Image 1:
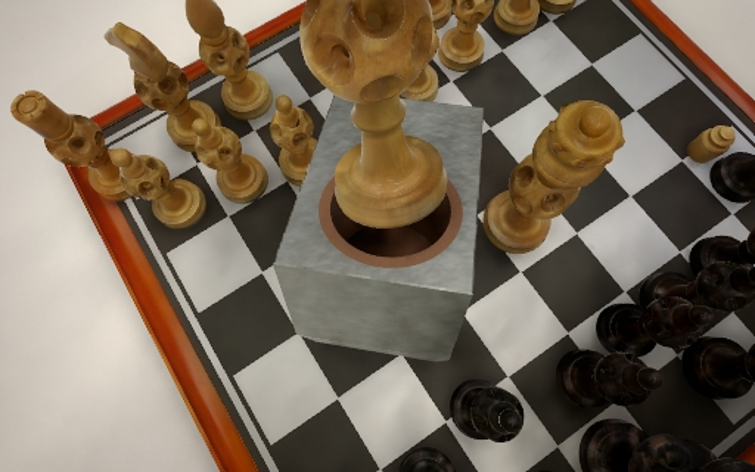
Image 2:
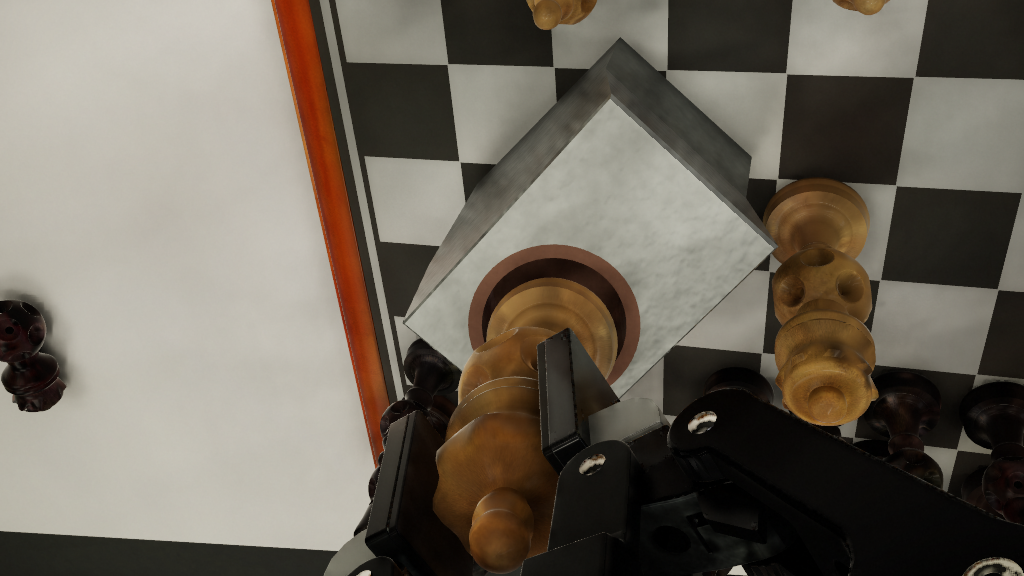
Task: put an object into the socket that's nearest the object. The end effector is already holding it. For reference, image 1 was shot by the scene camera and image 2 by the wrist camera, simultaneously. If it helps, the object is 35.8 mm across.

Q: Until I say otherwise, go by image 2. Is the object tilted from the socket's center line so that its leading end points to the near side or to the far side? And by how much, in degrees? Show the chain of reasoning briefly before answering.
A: If it were straight, the object would be seen about 23° from end-on
It's seen about 16° from end-on
Its tail end leans 23 - 16 = 7° to the near side, so its leading end points to the far side
Final answer: Far side, 7°

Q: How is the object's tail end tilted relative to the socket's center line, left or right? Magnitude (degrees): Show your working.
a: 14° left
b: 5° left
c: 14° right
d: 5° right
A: Leading end at (552, 340)
50 mm back along its center line: (528, 395)
If it were straight, that would be at (547, 425)
The difference has a component of 20.4 px left
At about 4.45 px/mm, that's 20.4 / 4.45 = 4.6 mm
Its tail end leans asin(4.6 / 50) = 5° that way, so its leading end points right
Final answer: b
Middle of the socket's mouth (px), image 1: (390, 206)
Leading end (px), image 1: (391, 188)
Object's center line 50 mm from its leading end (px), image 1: (366, 39)
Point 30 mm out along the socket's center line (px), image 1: (393, 140)
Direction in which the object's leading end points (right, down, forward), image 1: [0.14, 0.64, 0.76]
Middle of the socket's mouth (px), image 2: (553, 326)
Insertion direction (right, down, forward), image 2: [0.06, -0.33, 0.94]
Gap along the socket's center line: 9.5 mm
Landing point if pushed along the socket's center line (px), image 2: (553, 327)
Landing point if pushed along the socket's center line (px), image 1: (390, 207)

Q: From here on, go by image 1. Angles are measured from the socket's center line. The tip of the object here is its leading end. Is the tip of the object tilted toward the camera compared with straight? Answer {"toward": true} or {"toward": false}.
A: {"toward": true}

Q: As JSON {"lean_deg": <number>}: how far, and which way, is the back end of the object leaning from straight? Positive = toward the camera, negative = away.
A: {"lean_deg": -4}

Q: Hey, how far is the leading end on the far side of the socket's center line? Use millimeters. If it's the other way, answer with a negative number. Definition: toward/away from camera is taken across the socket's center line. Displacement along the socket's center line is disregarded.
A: -0.3

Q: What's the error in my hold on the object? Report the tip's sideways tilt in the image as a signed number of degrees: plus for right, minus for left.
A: 9°

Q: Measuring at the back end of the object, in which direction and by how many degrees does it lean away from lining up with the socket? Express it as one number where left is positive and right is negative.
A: +9°
